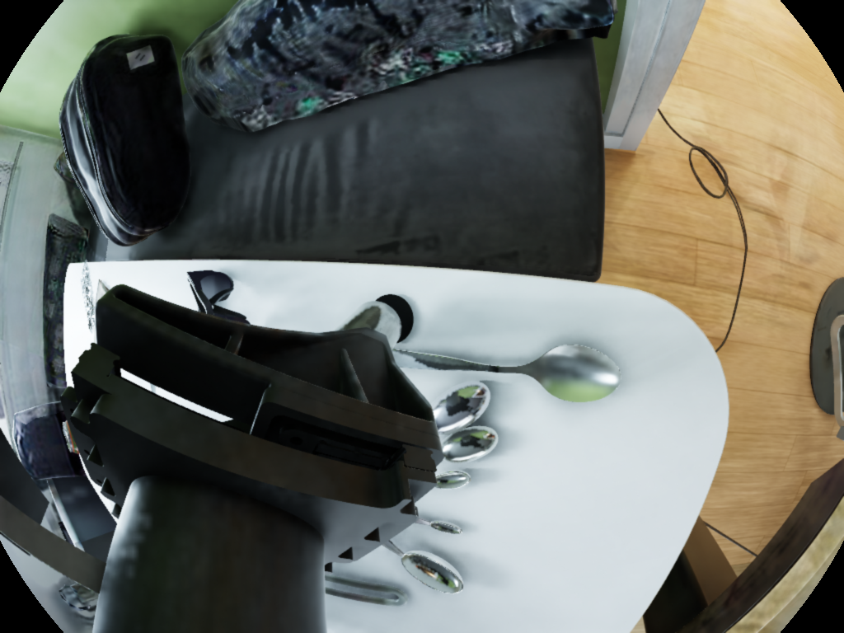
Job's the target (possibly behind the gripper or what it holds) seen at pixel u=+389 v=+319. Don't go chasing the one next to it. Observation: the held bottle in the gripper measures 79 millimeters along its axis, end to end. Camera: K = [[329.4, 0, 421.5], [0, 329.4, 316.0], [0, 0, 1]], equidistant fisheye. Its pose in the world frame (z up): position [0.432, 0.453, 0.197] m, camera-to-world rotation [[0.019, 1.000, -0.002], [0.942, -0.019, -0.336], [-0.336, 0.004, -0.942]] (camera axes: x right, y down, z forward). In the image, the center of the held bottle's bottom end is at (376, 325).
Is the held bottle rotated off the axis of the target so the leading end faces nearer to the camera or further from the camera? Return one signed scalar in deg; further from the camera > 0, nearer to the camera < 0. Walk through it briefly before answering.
Leading end at (376, 325)
10 mm back along its center line: (371, 331)
If it were straight, that would be at (368, 326)
The difference has a component of 1.8 px nearer to the camera
At about 1.48 px/mm, that's 1.8 / 1.48 = 1.2 mm
Its rear end leans asin(1.2 / 10) = 7° that way, so its leading end points further from the camera
=> +7

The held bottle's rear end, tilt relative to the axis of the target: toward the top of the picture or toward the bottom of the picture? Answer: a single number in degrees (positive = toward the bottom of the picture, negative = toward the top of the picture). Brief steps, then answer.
Leading end at (376, 325)
10 mm back along its center line: (371, 331)
If it were straight, that would be at (368, 326)
The difference has a component of 5.8 px toward the bottom of the picture
At about 1.69 px/mm, that's 5.8 / 1.69 = 3.4 mm
Its rear end leans asin(3.4 / 10) = 20° that way, so its leading end points toward the top of the picture
=> +20

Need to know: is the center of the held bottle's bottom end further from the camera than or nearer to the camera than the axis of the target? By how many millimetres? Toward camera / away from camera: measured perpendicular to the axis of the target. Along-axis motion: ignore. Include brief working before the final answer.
Leading end at (376, 325), target at (389, 319)
Gap along the axis ≈ 13.0 mm
Pushed straight on, it lands at (385, 325)
Its miss has a component of 4.2 px further from the camera
Scale that way ≈ 1.38 px/mm
Offset = 4.2 / 1.38 = 3.0 mm
=> 3.0 mm further

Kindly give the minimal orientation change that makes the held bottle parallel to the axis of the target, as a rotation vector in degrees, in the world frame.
[8, -20, 0]

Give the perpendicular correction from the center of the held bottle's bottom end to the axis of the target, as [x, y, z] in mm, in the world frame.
[-3.8, 2.9, 0.0]

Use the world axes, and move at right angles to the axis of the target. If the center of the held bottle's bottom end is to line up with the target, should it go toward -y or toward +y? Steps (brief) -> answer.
Move toward the bottom of the picture ≈ -3.7 mm, along [1.00, 0.03, 0.00]
Move further from the camera ≈ -3.1 mm, along [0.03, -1.00, 0.00]
y: -3.7 × 0.03 + -3.1 × -1.0 = 3.0 mm
=> +y

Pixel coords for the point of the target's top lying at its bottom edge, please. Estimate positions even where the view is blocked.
(390, 344)

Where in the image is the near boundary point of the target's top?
(413, 318)

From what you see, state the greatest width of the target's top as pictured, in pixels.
50

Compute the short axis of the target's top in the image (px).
45

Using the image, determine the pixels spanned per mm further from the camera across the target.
1.4
